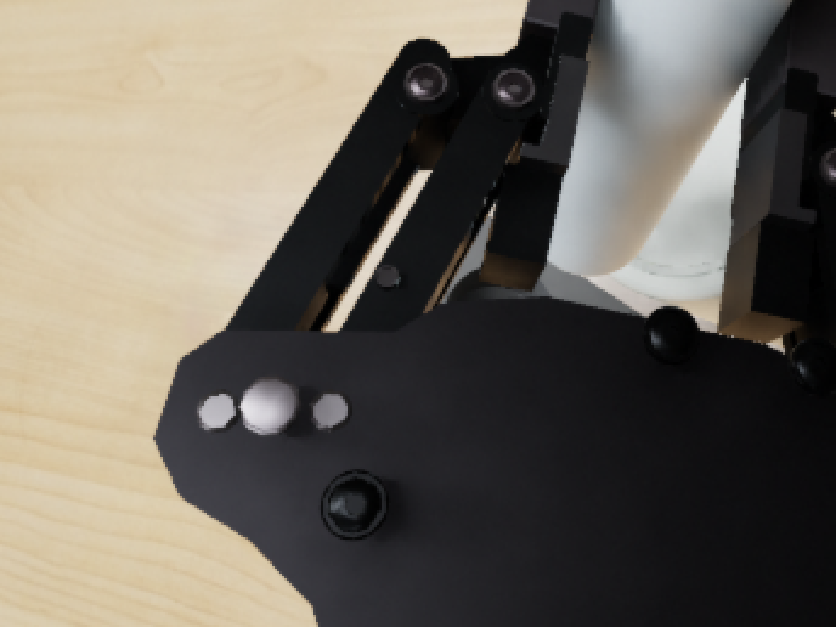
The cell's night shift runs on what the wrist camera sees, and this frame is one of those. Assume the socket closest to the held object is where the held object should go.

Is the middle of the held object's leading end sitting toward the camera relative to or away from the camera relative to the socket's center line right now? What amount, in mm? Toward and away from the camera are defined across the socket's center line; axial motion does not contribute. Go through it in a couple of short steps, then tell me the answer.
Leading end at (586, 220), socket at (500, 317)
Gap along the axis ≈ 82.5 mm
Pushed straight in, it lands at (530, 342)
Its miss has a component of 12.4 px toward the camera
Scale that way ≈ 3.63 px/mm
Offset = 12.4 / 3.63 = 3.4 mm
Answer: Toward, 3.4 mm

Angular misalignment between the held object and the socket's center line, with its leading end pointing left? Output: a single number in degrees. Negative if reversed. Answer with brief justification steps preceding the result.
Leading end at (586, 220)
50 mm back along its center line: (644, 92)
If it were straight, that would be at (644, 92)
The difference has a component of 0.2 px left
At about 6.54 px/mm, that's 0.2 / 6.54 = 0.0 mm
Its tail end leans asin(0.0 / 50) = 0° that way
Answer: 0
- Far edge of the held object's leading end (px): (605, 170)
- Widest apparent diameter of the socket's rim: 113 px
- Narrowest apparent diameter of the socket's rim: 108 px
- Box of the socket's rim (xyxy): [444, 264, 556, 372]
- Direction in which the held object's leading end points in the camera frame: [-0.20, 0.45, 0.87]
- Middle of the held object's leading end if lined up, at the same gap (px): (545, 187)
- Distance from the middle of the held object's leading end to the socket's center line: 10.3 mm
